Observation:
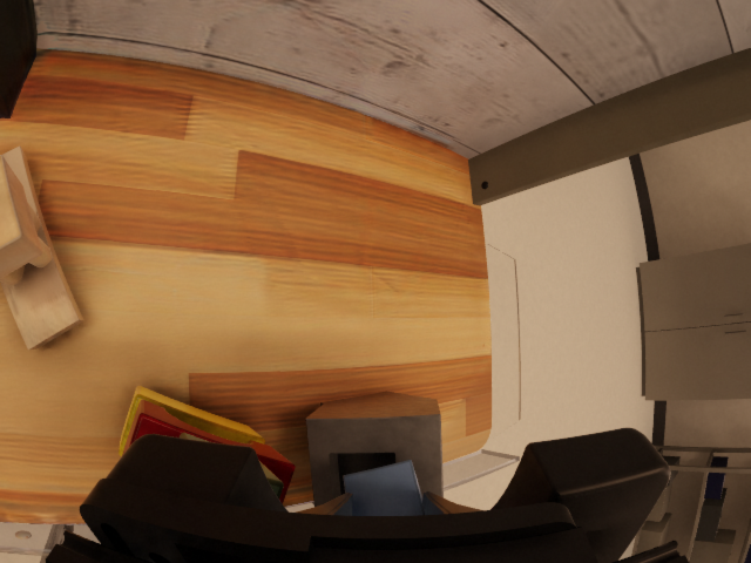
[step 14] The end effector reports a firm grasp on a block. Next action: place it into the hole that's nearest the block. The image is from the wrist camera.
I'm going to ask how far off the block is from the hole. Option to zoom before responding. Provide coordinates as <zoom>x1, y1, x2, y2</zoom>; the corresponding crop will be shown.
<zoom>300, 333, 530, 563</zoom>
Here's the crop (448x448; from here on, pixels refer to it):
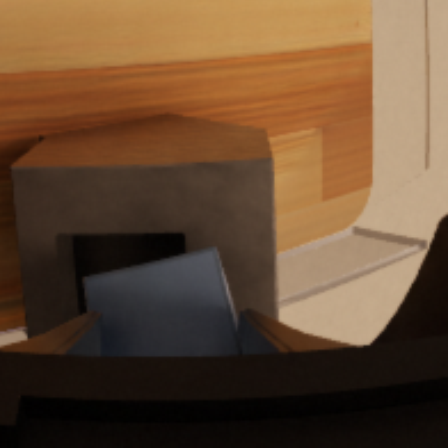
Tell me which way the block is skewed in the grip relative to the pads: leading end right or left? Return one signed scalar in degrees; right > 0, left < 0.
2
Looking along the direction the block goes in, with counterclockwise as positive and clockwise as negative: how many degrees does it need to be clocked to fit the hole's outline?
-12°
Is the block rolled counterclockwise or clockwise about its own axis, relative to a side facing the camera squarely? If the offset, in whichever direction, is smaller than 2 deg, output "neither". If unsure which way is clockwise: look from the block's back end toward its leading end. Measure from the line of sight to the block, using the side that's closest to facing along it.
Counterclockwise
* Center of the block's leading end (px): [166, 317]
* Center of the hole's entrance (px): [123, 290]
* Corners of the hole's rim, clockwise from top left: [55, 233], [184, 232], [191, 343], [65, 342]
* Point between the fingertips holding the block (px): [167, 326]
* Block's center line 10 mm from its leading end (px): [165, 337]
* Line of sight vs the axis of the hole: 25 deg
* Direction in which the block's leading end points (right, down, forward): [0.05, 0.11, 0.99]
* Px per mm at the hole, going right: 4.2
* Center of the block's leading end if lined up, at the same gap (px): [115, 313]
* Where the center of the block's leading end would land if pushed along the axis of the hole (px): [171, 293]
